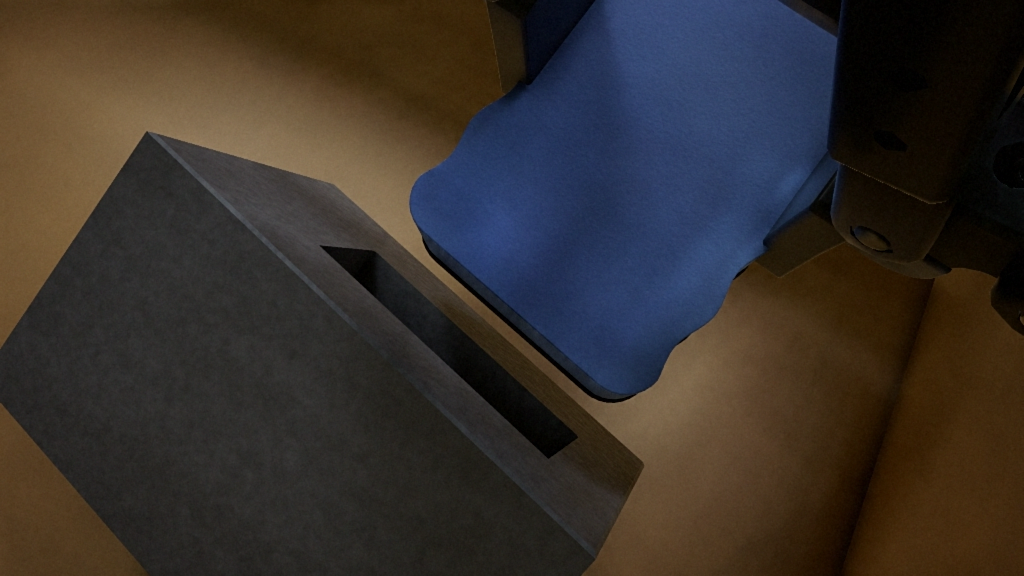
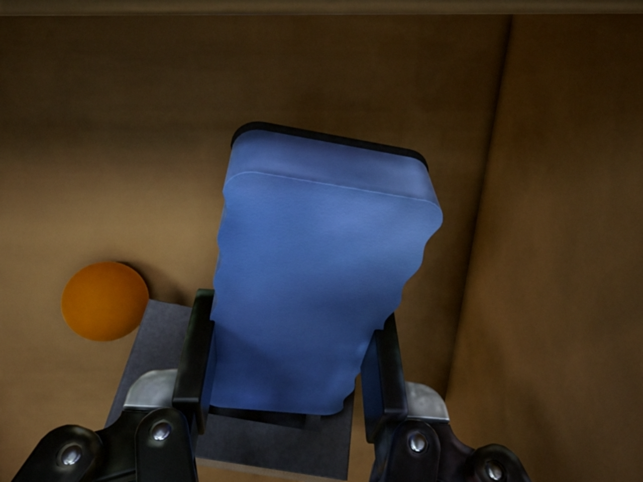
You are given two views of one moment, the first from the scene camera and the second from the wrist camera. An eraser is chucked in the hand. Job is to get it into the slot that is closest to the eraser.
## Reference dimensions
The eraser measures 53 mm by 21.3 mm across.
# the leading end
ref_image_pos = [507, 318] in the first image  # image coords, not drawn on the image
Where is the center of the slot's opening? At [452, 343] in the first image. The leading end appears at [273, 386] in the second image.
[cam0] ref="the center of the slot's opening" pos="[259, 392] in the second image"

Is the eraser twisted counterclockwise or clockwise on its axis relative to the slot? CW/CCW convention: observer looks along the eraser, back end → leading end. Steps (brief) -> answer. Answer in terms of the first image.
Across its leading end, its midline runs from [410, 233] to [608, 406]
Matched to the slot, that would run from [412, 236] to [609, 406]
So it's rolled about 5° counterclockwise
Final answer: Counterclockwise
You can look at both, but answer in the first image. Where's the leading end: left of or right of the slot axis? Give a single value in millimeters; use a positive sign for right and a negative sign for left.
4.7
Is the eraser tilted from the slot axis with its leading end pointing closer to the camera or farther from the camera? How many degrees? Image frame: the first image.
Closer, 17°
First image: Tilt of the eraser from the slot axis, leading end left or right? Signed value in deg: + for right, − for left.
-3
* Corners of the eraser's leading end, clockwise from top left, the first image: [400, 217], [615, 405], [602, 408], [418, 247]
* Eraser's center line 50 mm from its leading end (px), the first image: [688, 114]
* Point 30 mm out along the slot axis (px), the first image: [559, 209]
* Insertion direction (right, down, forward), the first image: [-0.62, 0.77, 0.17]
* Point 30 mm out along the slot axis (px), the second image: [267, 376]
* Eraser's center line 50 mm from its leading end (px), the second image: [297, 307]
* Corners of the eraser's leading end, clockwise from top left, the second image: [217, 356], [329, 367], [332, 416], [209, 407]
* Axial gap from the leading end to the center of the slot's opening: 9.7 mm
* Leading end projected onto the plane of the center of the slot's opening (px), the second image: [270, 391]
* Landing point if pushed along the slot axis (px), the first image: [473, 359]
